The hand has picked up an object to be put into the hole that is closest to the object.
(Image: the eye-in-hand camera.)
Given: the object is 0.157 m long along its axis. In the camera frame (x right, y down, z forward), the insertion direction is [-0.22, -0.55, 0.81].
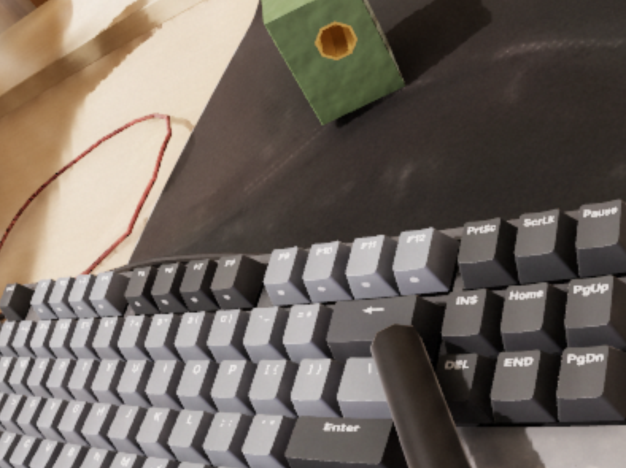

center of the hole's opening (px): [336, 41]
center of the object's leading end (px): [394, 339]
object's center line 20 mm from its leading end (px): [412, 390]
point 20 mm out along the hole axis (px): [341, 60]
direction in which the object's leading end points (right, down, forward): [-0.28, -0.54, 0.79]
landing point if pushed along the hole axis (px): [323, 53]
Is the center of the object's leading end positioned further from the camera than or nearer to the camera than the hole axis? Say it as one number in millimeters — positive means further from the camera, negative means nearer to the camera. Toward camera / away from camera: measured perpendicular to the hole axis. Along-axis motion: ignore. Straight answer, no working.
4.4
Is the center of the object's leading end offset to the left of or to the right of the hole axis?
left
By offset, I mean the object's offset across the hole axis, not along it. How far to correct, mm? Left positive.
-7.3 mm
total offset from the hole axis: 8.5 mm
